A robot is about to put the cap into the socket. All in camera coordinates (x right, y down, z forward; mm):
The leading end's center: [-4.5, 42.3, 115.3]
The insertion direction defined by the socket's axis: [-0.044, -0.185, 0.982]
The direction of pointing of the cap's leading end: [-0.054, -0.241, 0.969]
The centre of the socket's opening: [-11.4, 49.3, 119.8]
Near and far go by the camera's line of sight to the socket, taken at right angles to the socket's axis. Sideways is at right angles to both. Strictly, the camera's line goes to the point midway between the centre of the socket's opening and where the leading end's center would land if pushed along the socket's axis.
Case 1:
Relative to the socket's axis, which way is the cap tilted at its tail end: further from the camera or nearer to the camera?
Further

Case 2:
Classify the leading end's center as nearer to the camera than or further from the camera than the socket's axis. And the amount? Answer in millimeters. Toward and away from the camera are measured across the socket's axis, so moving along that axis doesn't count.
Nearer, 8.0 mm

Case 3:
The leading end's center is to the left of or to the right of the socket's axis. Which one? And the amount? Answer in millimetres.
Right, 6.4 mm

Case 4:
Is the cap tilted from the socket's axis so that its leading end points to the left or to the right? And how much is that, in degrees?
Left, 1°
